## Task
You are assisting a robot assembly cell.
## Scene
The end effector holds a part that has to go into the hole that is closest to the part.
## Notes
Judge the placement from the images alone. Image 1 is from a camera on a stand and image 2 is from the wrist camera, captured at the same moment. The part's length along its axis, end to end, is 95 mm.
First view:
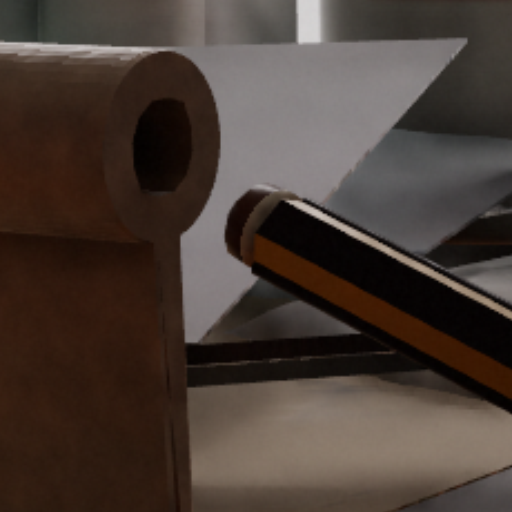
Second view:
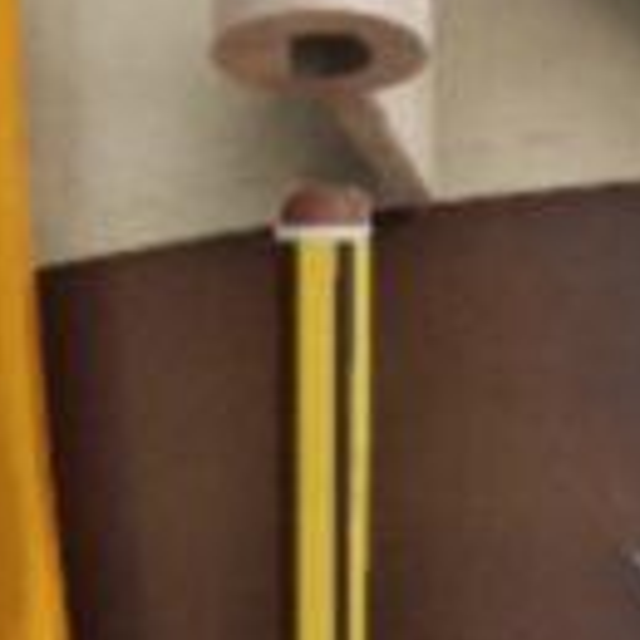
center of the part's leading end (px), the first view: (243, 216)
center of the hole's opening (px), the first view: (162, 147)
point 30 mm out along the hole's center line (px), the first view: (481, 167)
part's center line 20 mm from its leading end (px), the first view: (436, 318)
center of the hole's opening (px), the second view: (319, 56)
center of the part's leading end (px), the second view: (323, 186)
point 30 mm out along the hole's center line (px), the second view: (319, 467)
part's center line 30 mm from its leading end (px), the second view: (321, 574)
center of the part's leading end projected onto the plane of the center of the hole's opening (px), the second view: (323, 84)
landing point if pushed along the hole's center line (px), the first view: (158, 209)
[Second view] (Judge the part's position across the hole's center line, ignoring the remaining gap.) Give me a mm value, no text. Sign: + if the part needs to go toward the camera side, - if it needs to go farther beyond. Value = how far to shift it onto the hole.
5.0
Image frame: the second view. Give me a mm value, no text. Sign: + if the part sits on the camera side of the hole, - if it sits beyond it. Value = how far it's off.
-5.0
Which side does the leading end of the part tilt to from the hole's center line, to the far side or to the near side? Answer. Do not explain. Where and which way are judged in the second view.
near side
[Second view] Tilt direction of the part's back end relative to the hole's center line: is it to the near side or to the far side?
far side
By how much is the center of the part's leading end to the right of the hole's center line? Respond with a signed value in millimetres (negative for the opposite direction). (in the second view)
+0.3
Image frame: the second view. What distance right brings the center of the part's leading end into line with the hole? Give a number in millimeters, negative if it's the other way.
-0.3
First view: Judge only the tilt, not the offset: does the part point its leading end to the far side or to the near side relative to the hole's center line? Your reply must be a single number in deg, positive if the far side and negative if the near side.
+1
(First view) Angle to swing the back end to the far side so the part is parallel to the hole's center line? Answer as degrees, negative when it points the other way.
+1
